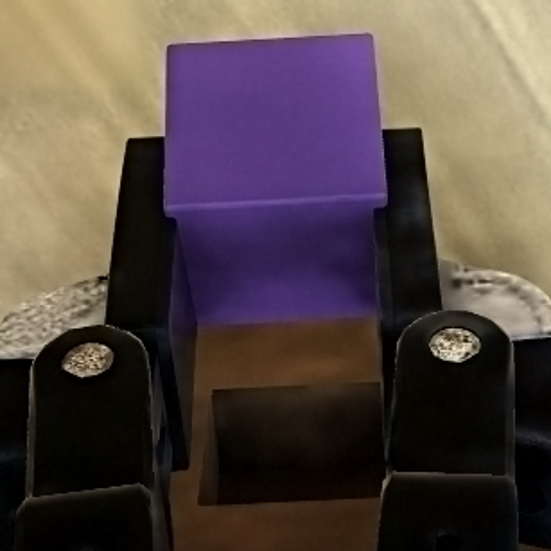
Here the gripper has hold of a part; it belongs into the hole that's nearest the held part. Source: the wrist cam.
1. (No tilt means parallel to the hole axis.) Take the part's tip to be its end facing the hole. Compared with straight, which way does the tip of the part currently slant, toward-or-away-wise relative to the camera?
Away from the camera
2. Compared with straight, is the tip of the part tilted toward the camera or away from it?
The tip is tilted 26° away from the camera.
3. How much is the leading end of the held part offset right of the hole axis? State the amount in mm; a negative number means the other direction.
0
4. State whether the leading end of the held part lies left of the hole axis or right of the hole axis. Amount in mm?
0 mm
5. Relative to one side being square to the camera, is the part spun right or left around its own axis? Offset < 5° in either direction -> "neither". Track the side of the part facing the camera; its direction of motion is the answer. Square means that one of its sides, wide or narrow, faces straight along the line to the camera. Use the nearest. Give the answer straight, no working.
neither
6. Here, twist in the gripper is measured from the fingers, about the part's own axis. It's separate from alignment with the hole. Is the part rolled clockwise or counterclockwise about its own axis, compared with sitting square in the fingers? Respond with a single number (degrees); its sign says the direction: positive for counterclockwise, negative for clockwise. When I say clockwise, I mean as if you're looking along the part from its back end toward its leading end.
1
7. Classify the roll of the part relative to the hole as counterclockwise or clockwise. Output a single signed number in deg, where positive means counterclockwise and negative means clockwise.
2
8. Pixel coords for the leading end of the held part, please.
(284, 241)
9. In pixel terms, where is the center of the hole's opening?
(301, 440)
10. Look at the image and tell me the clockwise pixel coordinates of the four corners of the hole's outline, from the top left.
(210, 389), (396, 380), (403, 496), (197, 506)
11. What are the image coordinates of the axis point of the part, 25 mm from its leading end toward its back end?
(272, 119)
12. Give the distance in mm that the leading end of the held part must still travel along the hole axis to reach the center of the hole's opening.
32 mm
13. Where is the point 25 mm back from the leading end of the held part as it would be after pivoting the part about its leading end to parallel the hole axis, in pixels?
(270, 64)
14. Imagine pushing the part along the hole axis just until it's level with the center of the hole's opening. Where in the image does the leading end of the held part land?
(300, 441)
